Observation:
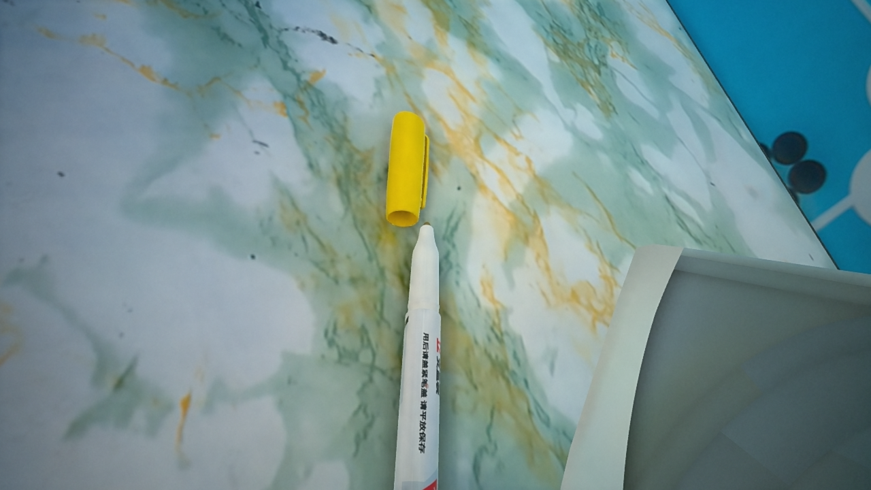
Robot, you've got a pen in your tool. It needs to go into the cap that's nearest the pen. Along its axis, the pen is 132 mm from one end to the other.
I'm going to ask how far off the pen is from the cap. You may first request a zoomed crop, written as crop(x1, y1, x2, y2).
crop(350, 180, 470, 300)
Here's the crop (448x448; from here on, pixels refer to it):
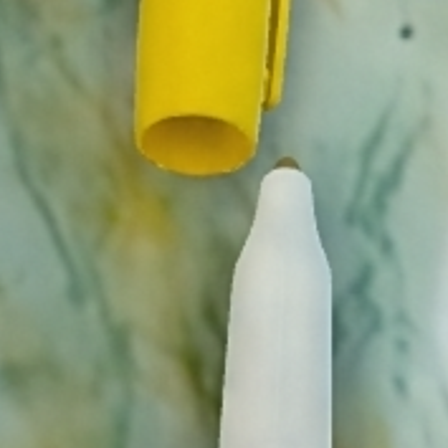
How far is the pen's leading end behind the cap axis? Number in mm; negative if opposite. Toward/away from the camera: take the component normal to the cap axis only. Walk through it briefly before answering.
Leading end at [287, 157], cap at [195, 145]
Gap along the axis ≈ 2.3 mm
Pushed straight in, it lands at [288, 135]
Its miss has a component of 15.3 px toward the viewer
Scale that way ≈ 6.25 px/mm
Offset = 15.3 / 6.25 = 2.4 mm
Answer: -2.4
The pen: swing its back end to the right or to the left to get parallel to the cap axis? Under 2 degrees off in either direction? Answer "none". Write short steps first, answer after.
Leading end at [287, 157]
20 mm back along its center line: [278, 361]
If it were straight, that would be at [278, 368]
The difference has a component of 0.7 px to the left
At about 12.5 px/mm, that's 0.7 / 12.5 = 0.1 mm
Its back end leans asin(0.1 / 20) = 0° that way
Answer: none
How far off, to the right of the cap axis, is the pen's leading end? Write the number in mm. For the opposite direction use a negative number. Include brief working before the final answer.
Leading end at [287, 157], cap at [195, 145]
Gap along the axis ≈ 2.3 mm
Pushed straight in, it lands at [288, 135]
Its miss has a component of 92.1 px to the right
Scale that way ≈ 11.55 px/mm
Offset = 92.1 / 11.55 = 8.0 mm
Answer: 8.0
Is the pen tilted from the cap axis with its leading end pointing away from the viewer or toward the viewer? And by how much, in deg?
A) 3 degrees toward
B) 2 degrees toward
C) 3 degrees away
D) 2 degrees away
C
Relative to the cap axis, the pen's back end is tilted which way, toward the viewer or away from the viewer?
toward
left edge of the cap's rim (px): [141, 142]
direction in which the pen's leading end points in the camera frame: [0.02, -0.84, 0.55]
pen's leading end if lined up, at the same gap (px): [194, 167]
